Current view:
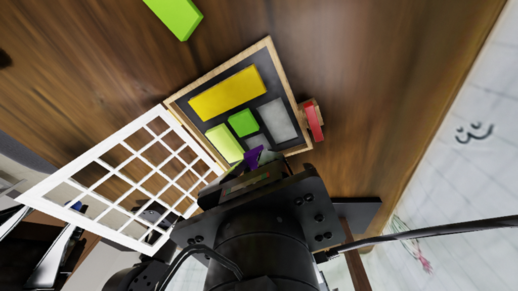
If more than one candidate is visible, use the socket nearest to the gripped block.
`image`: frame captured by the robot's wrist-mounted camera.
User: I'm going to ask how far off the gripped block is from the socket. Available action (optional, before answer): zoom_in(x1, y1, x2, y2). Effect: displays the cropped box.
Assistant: zoom_in(200, 100, 300, 200)
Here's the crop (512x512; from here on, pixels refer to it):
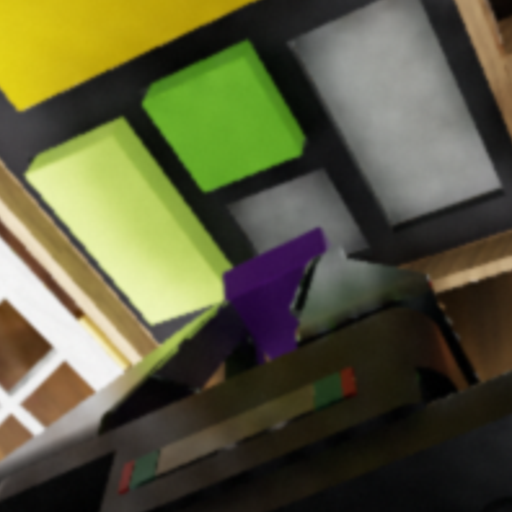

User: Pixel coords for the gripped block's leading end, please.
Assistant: x=295, y=285

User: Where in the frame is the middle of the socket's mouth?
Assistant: x=297, y=231

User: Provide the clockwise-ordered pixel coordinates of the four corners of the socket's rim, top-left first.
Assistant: x=219, y=207, x=323, y=167, x=374, y=253, x=275, y=287

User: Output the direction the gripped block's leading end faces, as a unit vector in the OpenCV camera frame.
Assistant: [-0.11, -0.59, 0.80]

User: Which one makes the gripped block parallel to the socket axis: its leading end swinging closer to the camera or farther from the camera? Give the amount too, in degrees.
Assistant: Closer, 3°

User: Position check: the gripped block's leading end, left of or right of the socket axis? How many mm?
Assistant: Right, 1 mm

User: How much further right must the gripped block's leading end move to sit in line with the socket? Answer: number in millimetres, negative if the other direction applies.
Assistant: -1

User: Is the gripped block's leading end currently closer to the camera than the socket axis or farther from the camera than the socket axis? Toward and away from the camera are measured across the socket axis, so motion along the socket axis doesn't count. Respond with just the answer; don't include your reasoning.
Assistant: Farther

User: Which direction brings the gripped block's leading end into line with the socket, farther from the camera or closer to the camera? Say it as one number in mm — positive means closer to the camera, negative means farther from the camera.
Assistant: 6

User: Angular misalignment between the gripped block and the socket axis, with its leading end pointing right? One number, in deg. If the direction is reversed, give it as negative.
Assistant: -11

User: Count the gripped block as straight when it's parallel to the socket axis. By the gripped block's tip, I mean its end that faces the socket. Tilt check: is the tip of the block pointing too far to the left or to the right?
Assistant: left

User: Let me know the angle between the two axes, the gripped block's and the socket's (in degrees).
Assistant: 11°
